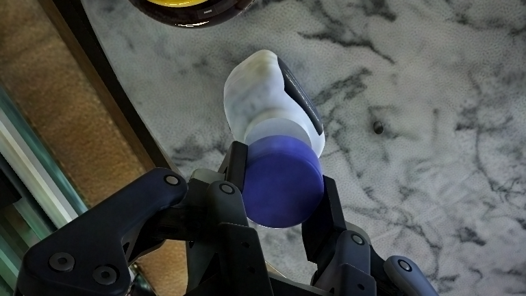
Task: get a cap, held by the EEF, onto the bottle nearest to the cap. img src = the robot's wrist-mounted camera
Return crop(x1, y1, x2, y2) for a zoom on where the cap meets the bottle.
crop(200, 90, 350, 240)
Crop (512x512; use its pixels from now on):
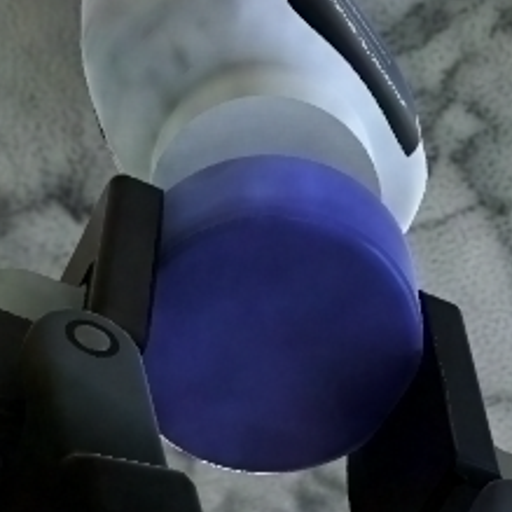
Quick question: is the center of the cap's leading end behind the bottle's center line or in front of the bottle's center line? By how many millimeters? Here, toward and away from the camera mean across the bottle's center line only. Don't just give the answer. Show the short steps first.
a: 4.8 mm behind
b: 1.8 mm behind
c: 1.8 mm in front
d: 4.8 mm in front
Leading end at (267, 289), bottle at (264, 210)
Gap along the axis ≈ 24.2 mm
Pushed straight on, it lands at (262, 221)
Its miss has a component of 11.4 px away from the viewer
Scale that way ≈ 6.27 px/mm
Offset = 11.4 / 6.27 = 1.8 mm
Final answer: b
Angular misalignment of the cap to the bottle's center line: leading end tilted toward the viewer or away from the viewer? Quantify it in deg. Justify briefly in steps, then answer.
If it were straight, the cap would be seen about 24° from end-on
It's seen about 31° from end-on
Its tail end leans 31 - 24 = 7° away from the viewer, so its leading end points toward the viewer
Final answer: 7 degrees toward
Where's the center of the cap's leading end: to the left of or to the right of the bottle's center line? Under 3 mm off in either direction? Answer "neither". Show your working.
Leading end at (267, 289), bottle at (264, 210)
Gap along the axis ≈ 24.2 mm
Pushed straight on, it lands at (262, 221)
Its miss has a component of 3.1 px to the left
Scale that way ≈ 6.74 px/mm
Offset = 3.1 / 6.74 = 0.5 mm
Final answer: neither
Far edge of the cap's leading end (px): (276, 412)
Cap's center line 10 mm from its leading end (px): (269, 329)
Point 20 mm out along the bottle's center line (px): (268, 263)
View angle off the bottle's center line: 21 degrees
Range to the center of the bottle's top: 21.6 cm
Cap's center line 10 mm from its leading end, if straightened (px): (269, 321)
